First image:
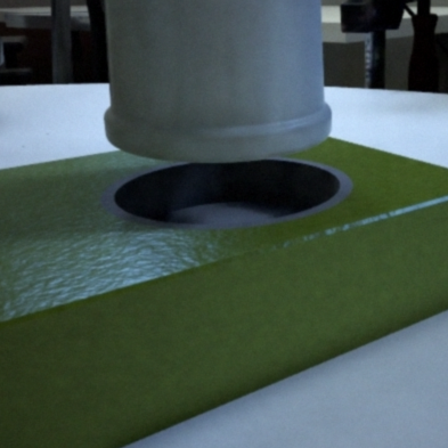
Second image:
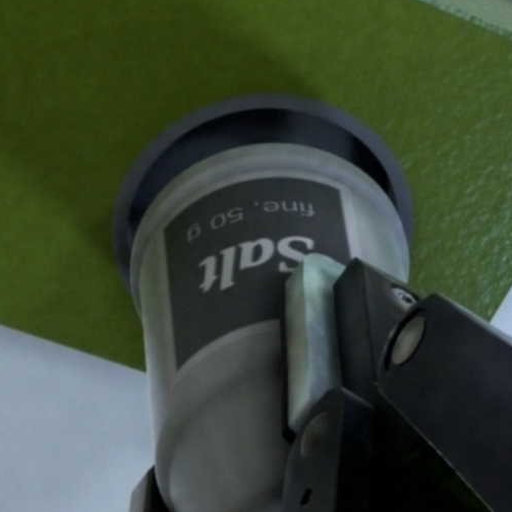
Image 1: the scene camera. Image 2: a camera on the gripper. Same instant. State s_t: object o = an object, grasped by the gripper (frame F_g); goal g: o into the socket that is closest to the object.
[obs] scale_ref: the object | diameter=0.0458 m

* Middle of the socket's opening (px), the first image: [229, 186]
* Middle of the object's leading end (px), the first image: [221, 133]
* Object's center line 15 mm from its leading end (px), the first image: [217, 59]
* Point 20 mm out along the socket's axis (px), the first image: [222, 91]
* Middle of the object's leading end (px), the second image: [268, 260]
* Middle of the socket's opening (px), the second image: [263, 231]
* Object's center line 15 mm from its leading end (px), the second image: [275, 312]
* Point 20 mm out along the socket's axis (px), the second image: [274, 292]
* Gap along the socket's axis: 1.1 cm
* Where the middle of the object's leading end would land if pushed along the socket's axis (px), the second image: [263, 226]
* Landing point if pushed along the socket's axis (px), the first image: [225, 186]

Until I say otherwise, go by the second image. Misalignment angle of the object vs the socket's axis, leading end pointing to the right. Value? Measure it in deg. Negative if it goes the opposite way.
1.3

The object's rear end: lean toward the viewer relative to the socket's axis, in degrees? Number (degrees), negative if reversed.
-2.2

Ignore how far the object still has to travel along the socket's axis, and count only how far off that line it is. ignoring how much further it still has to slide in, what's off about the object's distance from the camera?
it's too close

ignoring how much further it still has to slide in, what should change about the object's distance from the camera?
make it farther
